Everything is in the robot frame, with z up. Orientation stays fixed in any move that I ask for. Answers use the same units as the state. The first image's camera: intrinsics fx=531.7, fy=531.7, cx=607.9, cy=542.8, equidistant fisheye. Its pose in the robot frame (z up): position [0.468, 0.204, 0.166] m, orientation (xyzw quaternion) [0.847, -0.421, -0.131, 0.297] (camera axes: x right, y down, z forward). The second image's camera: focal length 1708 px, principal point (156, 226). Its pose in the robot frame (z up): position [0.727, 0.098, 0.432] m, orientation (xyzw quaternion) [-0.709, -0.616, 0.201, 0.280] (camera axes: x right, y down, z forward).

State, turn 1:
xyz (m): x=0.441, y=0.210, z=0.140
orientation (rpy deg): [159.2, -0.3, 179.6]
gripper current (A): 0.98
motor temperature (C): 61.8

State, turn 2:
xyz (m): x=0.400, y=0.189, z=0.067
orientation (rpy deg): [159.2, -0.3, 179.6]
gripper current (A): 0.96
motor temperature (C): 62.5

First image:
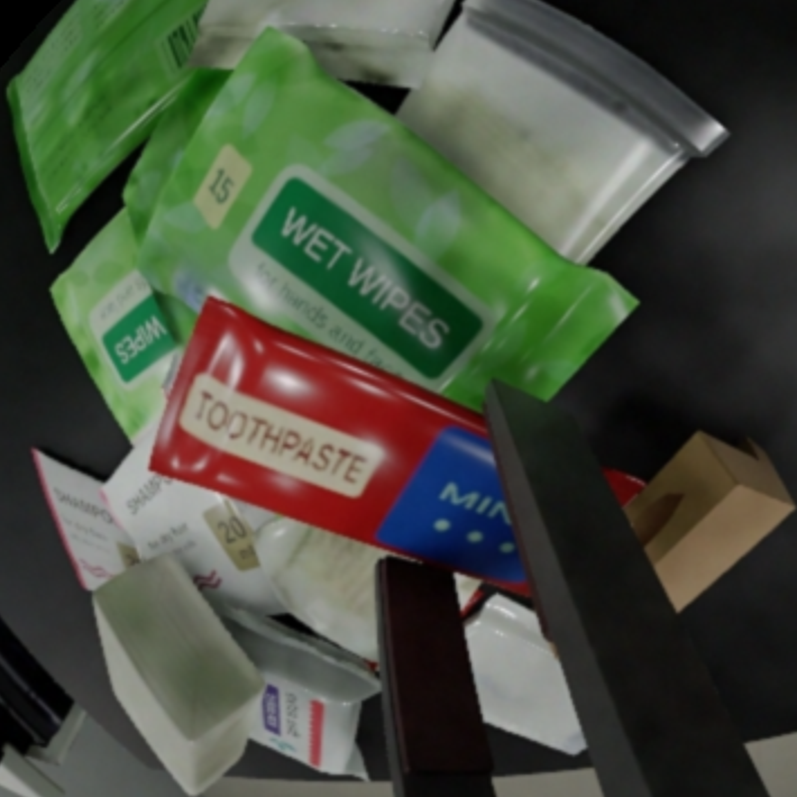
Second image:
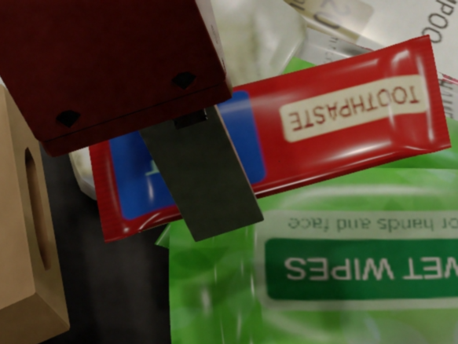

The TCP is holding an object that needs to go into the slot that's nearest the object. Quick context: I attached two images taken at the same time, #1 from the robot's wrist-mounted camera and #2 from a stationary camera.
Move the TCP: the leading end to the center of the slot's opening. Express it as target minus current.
x=-0.004, y=-0.016, z=-0.014

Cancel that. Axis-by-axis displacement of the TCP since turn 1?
x=-0.041, y=-0.021, z=-0.073
